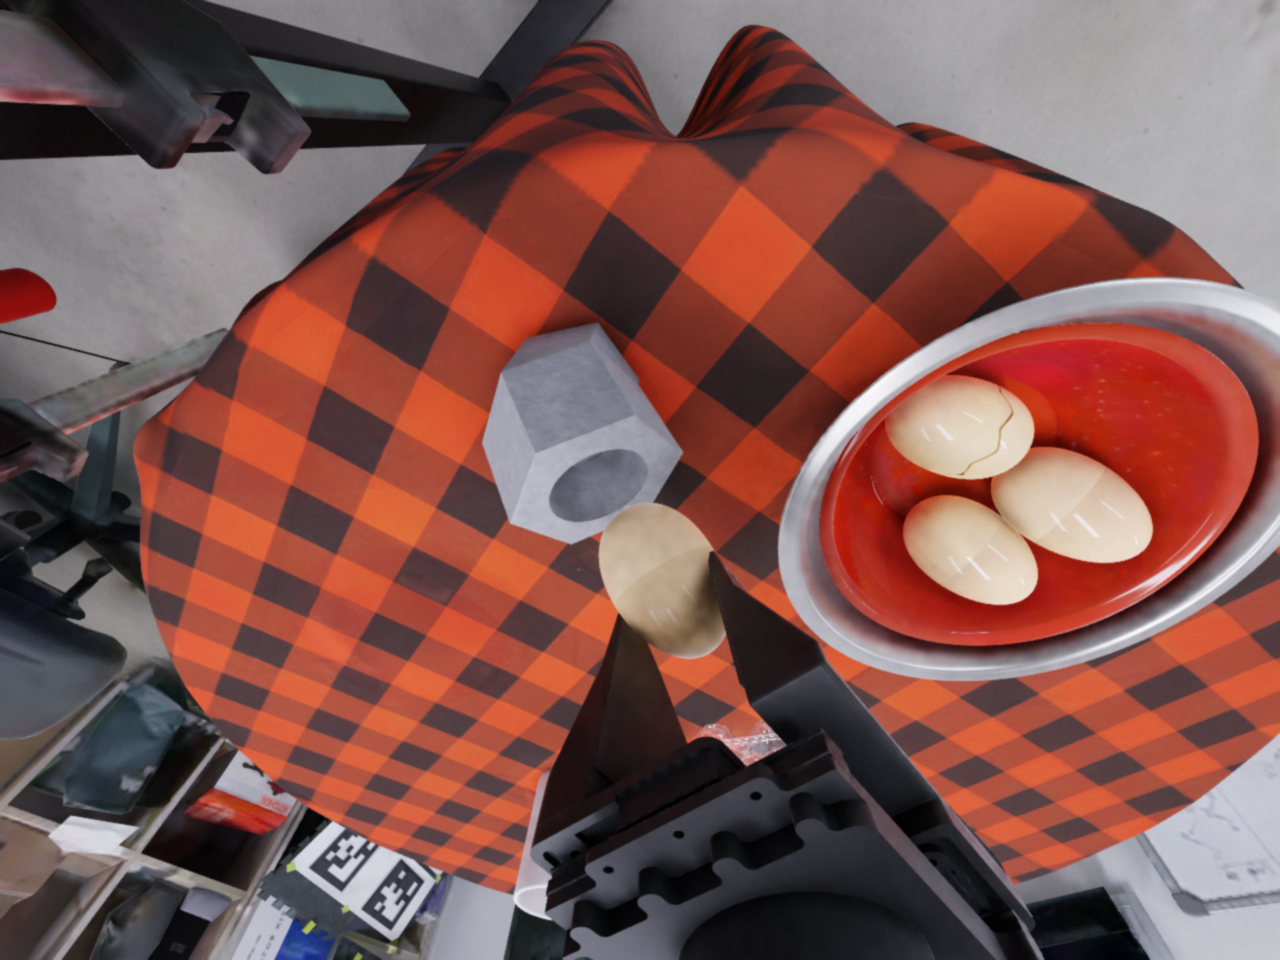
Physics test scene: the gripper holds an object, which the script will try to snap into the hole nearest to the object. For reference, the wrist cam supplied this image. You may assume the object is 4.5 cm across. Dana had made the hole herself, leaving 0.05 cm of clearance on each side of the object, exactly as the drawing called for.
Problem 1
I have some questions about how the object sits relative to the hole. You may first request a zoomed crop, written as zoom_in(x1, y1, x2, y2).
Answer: zoom_in(470, 330, 770, 630)
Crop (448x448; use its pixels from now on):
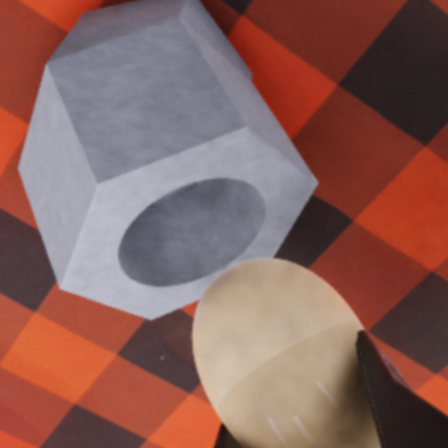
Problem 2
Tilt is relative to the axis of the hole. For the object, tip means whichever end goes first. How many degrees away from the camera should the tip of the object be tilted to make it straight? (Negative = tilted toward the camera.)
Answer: 14°
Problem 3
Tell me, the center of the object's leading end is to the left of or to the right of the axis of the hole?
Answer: Right
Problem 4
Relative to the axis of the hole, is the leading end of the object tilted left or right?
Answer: Left
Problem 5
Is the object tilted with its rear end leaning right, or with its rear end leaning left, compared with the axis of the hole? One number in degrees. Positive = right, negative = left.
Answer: 5
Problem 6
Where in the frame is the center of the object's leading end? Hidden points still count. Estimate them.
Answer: (229, 271)
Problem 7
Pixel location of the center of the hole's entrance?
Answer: (194, 235)
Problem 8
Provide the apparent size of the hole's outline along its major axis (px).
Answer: 159
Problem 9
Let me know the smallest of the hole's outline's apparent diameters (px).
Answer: 91
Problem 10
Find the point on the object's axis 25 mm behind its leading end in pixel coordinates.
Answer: (275, 346)
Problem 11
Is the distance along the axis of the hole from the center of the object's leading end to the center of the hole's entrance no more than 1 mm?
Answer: No
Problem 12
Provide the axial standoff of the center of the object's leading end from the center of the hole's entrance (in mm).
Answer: 16
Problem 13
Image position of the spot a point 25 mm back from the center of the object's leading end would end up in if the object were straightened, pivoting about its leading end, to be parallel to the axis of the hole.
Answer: (266, 344)
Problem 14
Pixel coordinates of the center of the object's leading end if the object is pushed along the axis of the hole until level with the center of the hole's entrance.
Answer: (207, 229)
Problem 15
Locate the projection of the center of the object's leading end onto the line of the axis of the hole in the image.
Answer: (215, 278)
